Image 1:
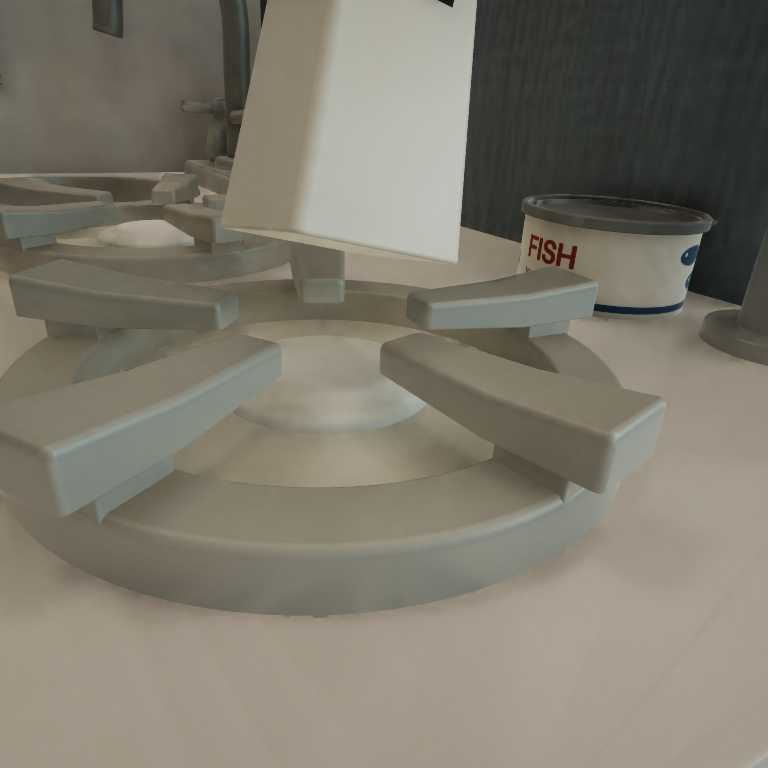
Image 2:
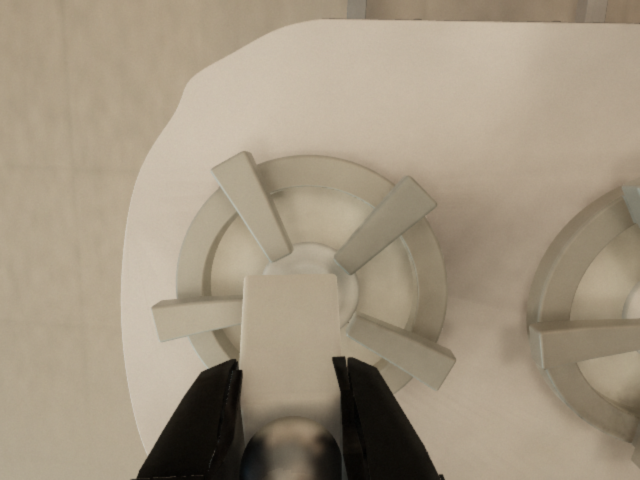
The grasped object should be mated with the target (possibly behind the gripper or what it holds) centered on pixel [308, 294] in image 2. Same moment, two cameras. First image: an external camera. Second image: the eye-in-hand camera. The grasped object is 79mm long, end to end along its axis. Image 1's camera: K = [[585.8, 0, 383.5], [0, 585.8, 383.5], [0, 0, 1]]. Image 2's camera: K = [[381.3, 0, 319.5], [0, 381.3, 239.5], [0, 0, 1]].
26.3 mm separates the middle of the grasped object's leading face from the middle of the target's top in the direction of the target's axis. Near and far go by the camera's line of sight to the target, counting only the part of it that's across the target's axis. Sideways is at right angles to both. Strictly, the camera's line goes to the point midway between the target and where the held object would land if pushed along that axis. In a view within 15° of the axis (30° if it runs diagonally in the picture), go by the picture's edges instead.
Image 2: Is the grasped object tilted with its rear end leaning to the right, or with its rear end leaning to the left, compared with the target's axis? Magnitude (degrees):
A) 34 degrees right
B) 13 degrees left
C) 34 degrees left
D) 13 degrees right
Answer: D
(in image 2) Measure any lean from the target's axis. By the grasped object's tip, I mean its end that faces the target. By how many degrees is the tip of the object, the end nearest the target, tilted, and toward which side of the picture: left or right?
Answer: 13° to the left
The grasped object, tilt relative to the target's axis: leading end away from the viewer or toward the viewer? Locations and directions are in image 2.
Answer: Toward
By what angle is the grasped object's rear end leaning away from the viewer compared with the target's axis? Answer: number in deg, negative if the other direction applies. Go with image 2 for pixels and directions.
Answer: 10
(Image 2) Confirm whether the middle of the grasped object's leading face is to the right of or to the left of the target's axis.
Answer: Left
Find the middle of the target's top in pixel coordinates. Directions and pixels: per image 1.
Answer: [326, 359]
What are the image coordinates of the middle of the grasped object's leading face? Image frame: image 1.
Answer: [335, 245]
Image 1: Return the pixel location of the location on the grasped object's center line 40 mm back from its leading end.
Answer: [366, 31]
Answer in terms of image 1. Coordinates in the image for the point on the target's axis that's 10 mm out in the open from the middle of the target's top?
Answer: [326, 316]
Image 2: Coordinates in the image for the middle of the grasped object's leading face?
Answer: [291, 312]
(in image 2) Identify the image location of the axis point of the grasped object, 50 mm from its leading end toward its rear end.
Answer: [291, 411]
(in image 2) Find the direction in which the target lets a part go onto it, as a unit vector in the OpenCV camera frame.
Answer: [0.08, -0.16, 0.98]
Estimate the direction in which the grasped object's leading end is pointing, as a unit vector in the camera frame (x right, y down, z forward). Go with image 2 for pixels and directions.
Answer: [-0.07, -0.39, 0.92]
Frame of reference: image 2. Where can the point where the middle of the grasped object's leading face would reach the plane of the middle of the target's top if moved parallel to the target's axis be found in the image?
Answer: [299, 293]
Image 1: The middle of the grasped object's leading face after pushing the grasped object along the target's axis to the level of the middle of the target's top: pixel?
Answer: [334, 365]
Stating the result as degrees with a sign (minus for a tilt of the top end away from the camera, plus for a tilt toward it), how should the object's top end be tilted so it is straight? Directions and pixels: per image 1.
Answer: +14°
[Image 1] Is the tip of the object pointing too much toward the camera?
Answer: Yes
